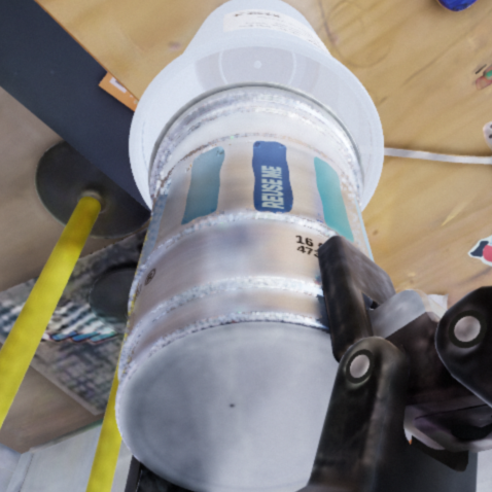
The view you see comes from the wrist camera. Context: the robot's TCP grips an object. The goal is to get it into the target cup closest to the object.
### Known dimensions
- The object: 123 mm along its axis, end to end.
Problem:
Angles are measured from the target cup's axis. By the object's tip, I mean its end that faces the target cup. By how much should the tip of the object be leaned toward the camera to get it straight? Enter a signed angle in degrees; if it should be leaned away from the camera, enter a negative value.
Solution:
6°
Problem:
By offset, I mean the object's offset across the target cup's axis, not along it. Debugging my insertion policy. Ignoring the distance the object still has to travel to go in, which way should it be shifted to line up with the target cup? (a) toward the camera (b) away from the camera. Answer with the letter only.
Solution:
a
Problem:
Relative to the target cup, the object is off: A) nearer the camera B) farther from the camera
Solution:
B
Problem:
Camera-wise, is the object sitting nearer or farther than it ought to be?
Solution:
farther
